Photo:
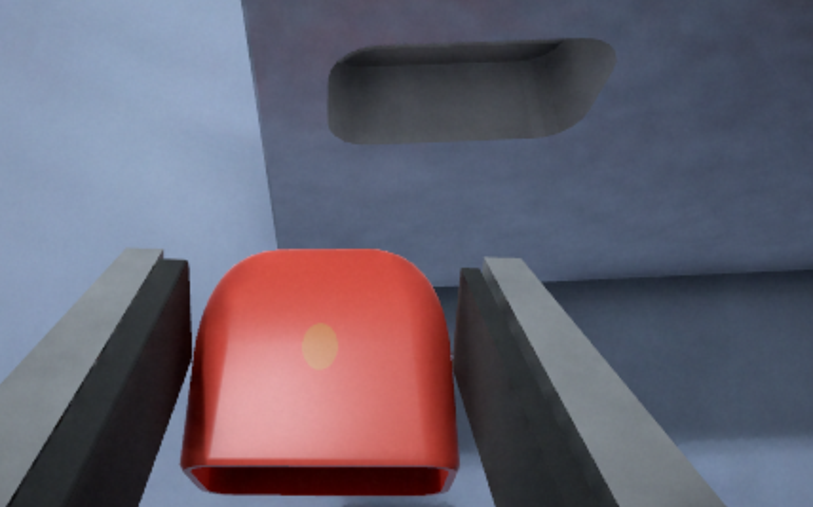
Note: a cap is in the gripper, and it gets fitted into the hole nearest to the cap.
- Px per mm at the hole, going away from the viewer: 4.6
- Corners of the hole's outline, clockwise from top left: (328, 47), (633, 36), (573, 136), (327, 146)
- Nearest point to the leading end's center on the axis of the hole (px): (484, 230)
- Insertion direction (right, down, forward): [-0.05, -0.92, 0.40]

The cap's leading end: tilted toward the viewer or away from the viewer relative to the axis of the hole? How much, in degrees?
7° away

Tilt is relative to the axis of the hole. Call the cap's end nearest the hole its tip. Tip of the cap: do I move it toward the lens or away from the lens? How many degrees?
Toward the lens, 7°

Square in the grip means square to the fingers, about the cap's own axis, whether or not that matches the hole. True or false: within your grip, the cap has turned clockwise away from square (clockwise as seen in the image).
False

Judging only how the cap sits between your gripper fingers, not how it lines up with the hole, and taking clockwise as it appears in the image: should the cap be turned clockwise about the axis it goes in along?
Yes
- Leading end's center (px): (325, 264)

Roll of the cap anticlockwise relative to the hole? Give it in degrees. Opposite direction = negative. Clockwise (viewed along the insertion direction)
+3
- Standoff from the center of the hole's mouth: 17.7 mm
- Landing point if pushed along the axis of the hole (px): (319, 138)
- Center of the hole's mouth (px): (464, 97)

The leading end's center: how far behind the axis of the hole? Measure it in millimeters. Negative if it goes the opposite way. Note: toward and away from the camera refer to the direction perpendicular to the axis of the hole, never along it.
+6.0

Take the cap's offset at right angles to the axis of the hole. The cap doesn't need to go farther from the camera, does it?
No, it doesn't.
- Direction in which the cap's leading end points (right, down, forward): [0.01, -0.87, 0.50]

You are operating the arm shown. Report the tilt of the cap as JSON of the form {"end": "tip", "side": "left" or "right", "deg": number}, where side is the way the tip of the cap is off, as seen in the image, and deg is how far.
{"end": "tip", "side": "right", "deg": 3}

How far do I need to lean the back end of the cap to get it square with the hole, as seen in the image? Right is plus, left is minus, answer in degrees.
3°
